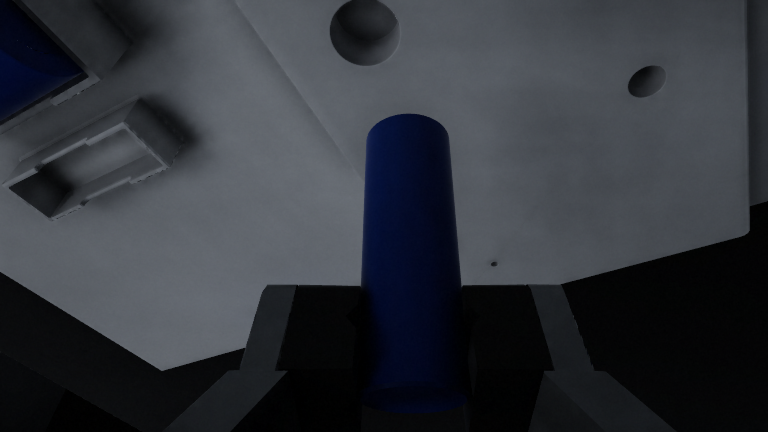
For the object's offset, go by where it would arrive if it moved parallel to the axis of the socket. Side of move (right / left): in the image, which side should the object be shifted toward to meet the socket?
Left

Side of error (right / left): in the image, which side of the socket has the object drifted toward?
Right

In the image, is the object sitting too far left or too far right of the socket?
Right

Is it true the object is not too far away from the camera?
No

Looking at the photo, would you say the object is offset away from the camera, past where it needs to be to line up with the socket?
Yes

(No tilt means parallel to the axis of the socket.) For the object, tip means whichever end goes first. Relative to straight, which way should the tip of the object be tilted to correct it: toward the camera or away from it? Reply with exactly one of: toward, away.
away
